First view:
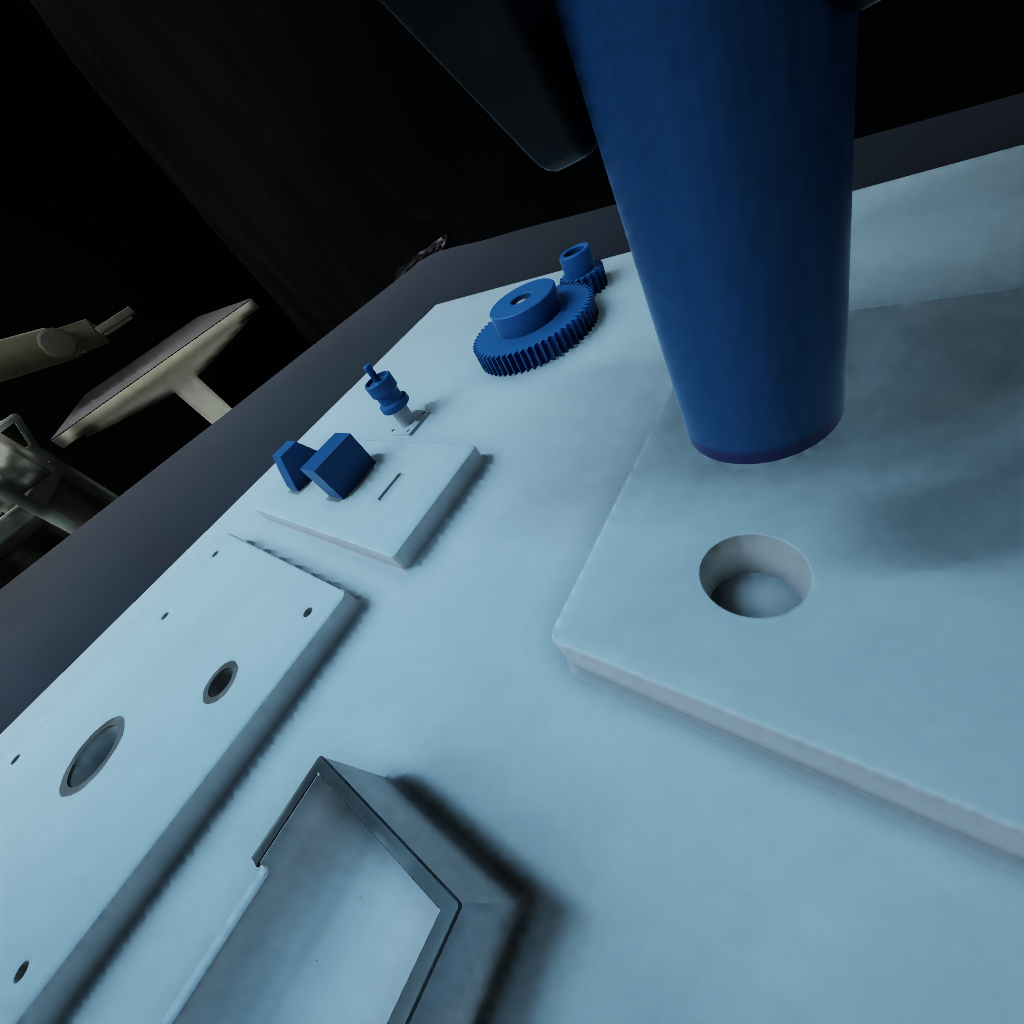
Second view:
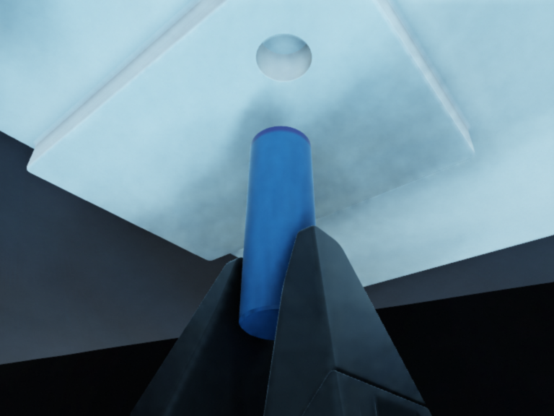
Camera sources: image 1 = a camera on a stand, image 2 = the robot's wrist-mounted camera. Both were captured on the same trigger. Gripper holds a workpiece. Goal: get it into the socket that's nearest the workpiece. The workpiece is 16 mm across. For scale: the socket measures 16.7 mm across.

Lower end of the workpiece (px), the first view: (759, 416)
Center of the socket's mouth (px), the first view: (752, 572)
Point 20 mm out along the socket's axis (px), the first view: (746, 498)
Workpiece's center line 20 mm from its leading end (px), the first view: (734, 250)
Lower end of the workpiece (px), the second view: (280, 148)
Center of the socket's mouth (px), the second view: (283, 59)
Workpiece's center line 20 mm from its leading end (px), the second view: (280, 207)
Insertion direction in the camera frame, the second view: [0.02, -0.83, 0.56]
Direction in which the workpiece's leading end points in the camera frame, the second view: [0.01, -0.78, 0.62]
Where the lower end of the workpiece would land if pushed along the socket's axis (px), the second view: (282, 64)
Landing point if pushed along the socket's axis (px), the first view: (764, 568)

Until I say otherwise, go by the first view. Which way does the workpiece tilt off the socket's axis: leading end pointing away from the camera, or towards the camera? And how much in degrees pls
2° away

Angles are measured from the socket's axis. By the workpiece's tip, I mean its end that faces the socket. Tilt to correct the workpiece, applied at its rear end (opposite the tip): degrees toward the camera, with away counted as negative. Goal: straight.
-2°

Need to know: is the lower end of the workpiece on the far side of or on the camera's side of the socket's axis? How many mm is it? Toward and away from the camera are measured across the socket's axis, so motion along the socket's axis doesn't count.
0.8 mm to the far side

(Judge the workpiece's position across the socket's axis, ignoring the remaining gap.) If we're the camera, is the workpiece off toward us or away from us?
away from us

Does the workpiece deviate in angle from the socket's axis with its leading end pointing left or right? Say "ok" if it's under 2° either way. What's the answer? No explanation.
Right

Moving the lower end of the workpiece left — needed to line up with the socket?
Yes

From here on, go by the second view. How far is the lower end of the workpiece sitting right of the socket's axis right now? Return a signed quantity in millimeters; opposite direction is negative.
-0.5
